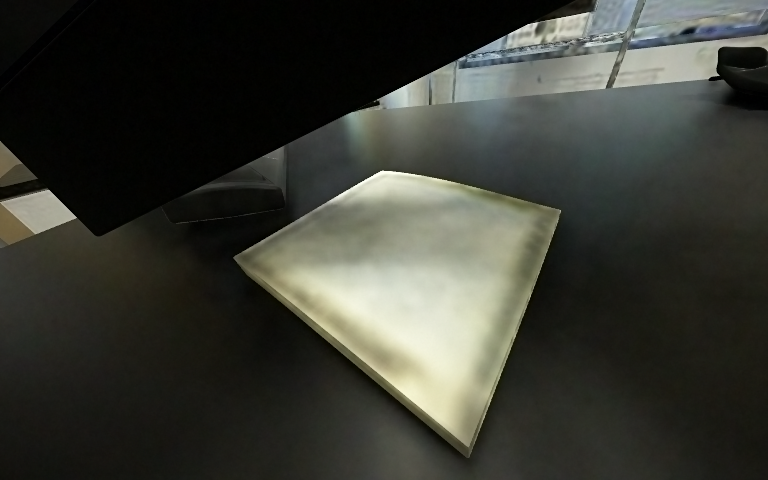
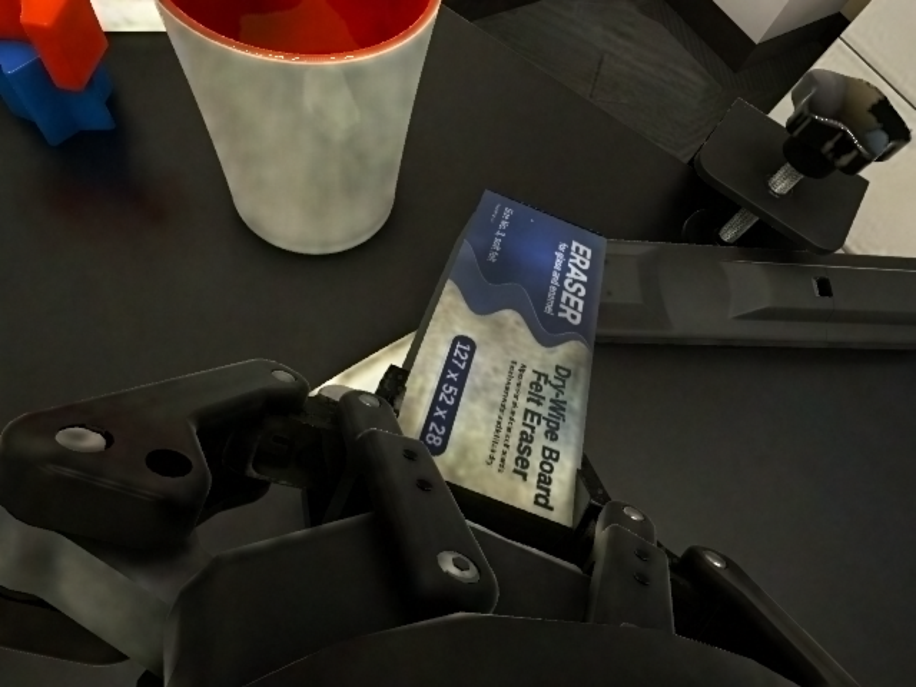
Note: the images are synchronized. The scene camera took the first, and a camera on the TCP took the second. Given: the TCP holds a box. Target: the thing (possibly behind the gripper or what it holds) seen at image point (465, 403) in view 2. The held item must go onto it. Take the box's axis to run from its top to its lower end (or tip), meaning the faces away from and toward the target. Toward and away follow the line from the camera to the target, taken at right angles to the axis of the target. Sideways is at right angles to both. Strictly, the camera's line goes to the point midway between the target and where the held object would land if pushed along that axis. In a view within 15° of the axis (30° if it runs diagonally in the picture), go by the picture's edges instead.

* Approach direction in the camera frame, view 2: [-0.17, 0.42, 0.89]
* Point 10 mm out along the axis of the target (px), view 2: (470, 394)
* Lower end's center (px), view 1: (349, 110)
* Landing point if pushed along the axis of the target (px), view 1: (370, 218)
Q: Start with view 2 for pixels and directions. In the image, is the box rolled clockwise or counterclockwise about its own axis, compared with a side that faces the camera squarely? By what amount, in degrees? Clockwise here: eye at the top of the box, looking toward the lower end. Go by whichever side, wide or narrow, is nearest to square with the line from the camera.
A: Counterclockwise, 9°
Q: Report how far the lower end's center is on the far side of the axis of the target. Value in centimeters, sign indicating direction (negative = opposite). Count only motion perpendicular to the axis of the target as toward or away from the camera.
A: 0.0
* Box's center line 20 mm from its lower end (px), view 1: (307, 14)
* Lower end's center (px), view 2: (484, 371)
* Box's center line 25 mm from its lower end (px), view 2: (509, 325)
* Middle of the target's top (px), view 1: (371, 218)
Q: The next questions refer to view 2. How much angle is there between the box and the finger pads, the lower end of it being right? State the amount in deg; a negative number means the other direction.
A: +3
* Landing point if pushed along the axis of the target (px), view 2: (466, 402)
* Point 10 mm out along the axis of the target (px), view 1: (366, 191)
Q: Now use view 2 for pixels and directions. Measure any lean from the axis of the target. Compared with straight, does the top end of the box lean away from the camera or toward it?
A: away
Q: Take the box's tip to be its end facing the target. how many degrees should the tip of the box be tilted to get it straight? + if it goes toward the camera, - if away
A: -16°
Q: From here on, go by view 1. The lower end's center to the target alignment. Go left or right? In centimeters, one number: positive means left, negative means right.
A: 0.0
